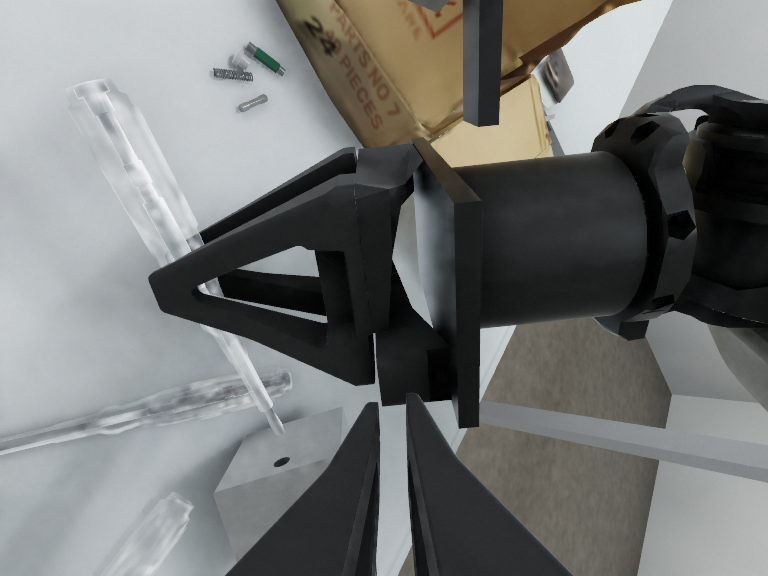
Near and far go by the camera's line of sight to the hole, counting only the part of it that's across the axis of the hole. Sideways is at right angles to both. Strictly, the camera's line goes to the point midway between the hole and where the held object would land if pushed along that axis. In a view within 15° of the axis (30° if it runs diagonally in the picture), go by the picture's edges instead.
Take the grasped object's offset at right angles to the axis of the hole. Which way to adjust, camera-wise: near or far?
Near.

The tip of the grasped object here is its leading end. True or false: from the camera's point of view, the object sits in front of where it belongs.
False

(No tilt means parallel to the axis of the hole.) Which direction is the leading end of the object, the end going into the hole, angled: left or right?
right

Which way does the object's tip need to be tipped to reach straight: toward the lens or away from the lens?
Toward the lens, by 18°.

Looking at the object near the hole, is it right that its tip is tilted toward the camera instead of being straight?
No

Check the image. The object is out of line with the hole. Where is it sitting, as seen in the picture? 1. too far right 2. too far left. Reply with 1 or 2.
1

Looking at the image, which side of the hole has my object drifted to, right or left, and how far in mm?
Right, 3.4 mm
